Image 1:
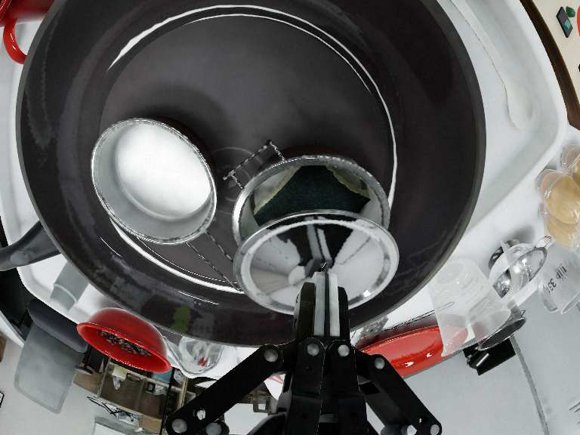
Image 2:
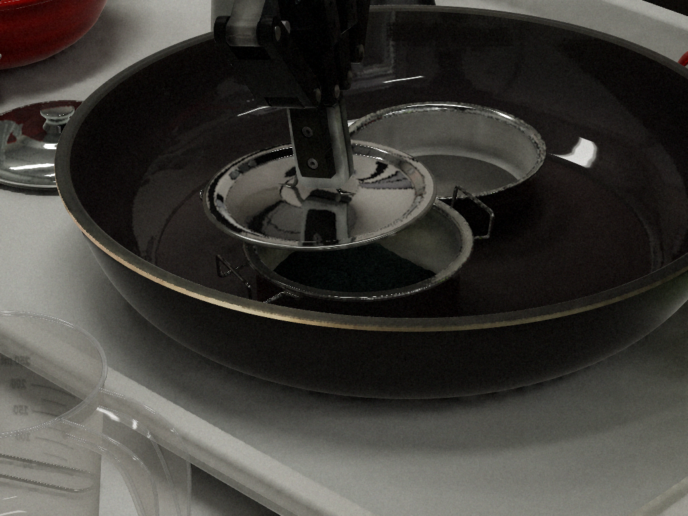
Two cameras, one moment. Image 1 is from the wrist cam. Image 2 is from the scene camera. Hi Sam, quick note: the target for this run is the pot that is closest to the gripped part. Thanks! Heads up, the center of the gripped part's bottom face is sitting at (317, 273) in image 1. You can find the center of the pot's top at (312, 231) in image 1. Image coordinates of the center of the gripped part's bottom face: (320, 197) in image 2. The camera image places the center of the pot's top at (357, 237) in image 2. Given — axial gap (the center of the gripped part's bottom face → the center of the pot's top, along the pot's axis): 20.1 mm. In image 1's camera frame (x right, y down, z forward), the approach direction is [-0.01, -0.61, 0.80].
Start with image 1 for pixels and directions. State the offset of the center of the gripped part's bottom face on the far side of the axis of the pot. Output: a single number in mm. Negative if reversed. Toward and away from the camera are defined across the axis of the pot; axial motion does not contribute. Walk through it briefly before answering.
Image 1: leading end at (317, 273), pot at (312, 231)
Image 2: leading end at (320, 197), pot at (357, 237)
Let g be the gap along the axis, d the offset away from image 1's camera, and s the offset to the right in image 1
s ≈ 0.2 mm
In image 1 it looks 25.2 mm out along the axis: 0.65 g + 0.76 d = 25.2
In image 2 it looks 17.2 mm out along the axis: 0.87 g - 0.01 d - 0.49 s = 17.2
Solving: g = 20.1 mm, d = 16.0 mm
So: 16.0
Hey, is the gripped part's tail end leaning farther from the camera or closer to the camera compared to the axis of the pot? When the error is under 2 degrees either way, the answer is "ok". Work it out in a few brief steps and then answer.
If it were straight, the gripped part would be seen about 50° from end-on
It's seen about 53° from end-on
Its tail end leans 53 - 50 = 3° farther from the camera, so its leading end points closer to the camera
So: Farther
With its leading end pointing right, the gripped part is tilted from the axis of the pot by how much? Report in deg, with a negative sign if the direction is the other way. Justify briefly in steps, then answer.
Leading end at (317, 273)
10 mm back along its center line: (318, 286)
If it were straight, that would be at (318, 286)
The difference has a component of 0.3 px left
At about 1.74 px/mm, that's 0.3 / 1.74 = 0.2 mm
Its tail end leans asin(0.2 / 10) = 1° that way, so its leading end points right
So: 1
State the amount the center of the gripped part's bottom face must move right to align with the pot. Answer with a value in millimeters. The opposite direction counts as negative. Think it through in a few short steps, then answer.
Leading end at (317, 273), pot at (312, 231)
Gap along the axis ≈ 20.1 mm
Pushed straight on, it lands at (314, 249)
Its miss has a component of 0.3 px right
Scale that way ≈ 1.57 px/mm
Offset = 0.3 / 1.57 = 0.2 mm
So: -0.2
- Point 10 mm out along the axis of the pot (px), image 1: (313, 242)
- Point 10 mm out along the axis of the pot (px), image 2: (357, 217)
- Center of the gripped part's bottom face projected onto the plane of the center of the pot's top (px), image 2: (320, 238)
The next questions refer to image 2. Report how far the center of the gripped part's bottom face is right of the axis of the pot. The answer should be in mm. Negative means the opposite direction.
-16.0
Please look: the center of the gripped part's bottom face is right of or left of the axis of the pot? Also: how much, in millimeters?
16.0 mm left
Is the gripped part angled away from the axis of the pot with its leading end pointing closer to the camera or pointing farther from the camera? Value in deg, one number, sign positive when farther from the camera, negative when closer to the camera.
-1
